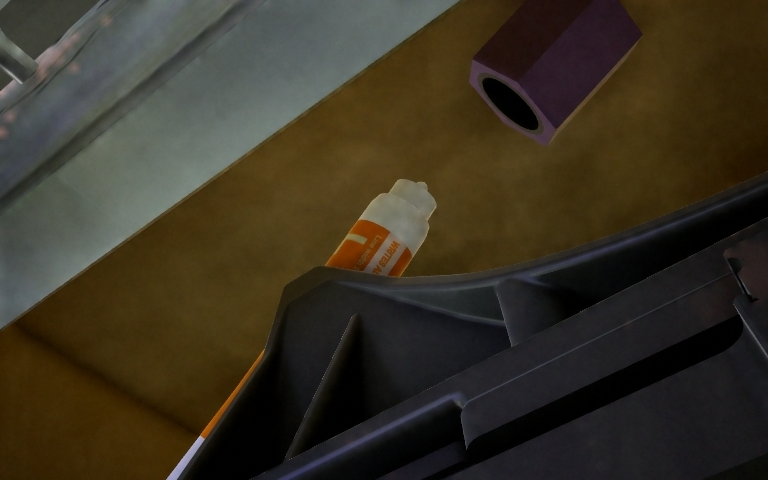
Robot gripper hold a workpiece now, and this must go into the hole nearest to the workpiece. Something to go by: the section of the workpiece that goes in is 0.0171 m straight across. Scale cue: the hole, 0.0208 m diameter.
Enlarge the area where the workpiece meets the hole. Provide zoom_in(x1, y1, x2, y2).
zoom_in(300, 0, 660, 360)
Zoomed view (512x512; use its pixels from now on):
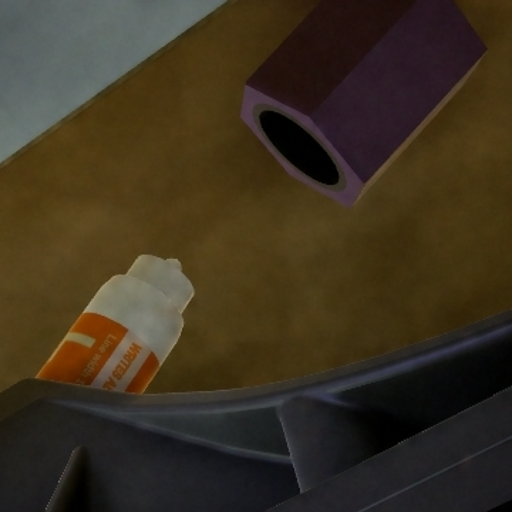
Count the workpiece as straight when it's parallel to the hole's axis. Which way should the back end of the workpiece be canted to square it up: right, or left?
It should be canted left.
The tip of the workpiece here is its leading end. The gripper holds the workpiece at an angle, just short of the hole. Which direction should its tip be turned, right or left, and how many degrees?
Right, 7 degrees
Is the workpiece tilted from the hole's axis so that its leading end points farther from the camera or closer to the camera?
Farther
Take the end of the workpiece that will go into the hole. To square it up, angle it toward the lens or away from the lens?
Toward the lens
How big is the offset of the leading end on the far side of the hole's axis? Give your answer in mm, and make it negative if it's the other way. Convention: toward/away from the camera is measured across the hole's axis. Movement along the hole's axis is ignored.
-10.9
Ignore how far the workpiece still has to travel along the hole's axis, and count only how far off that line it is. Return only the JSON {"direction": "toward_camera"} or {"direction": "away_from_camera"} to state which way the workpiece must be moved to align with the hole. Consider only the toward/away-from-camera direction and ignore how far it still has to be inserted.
{"direction": "away_from_camera"}
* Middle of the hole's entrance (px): (298, 148)
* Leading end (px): (176, 260)
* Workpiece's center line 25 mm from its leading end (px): (103, 365)
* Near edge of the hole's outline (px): (311, 135)
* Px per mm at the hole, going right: 5.0
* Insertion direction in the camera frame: [0.68, -0.73, 0.06]
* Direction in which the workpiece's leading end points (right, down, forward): [0.54, -0.77, 0.33]
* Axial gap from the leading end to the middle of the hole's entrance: 35.1 mm
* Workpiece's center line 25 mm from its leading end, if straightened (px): (85, 358)
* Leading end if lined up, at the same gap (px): (180, 276)
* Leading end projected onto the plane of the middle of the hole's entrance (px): (301, 125)
